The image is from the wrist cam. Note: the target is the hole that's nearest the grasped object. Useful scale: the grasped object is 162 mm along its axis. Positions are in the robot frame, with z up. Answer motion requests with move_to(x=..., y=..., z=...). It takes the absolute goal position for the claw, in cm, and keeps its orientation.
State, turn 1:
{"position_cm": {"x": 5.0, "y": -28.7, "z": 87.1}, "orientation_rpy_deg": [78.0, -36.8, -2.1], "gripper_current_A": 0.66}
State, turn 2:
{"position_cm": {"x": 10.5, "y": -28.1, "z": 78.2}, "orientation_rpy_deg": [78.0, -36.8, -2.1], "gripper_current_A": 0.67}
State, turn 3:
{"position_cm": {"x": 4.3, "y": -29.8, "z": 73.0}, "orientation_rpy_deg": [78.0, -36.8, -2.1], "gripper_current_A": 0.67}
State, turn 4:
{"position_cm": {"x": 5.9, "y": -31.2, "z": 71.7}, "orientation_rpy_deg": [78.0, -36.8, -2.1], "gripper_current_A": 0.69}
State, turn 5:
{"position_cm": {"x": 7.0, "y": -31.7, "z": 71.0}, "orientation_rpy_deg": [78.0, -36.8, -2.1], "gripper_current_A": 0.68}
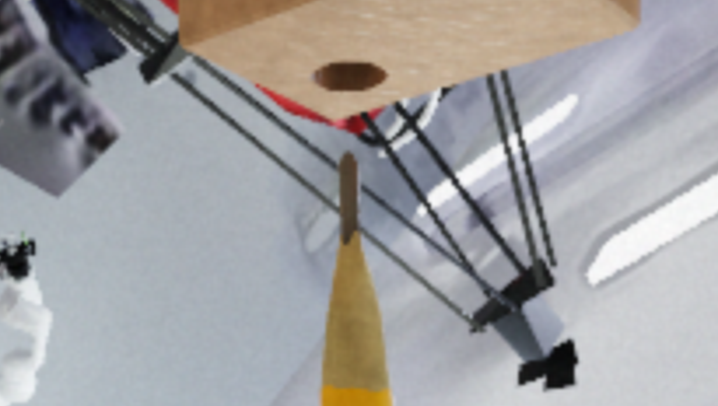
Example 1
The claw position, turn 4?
{"x": 5.9, "y": -31.2, "z": 71.7}

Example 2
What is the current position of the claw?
{"x": 7.0, "y": -31.7, "z": 71.0}
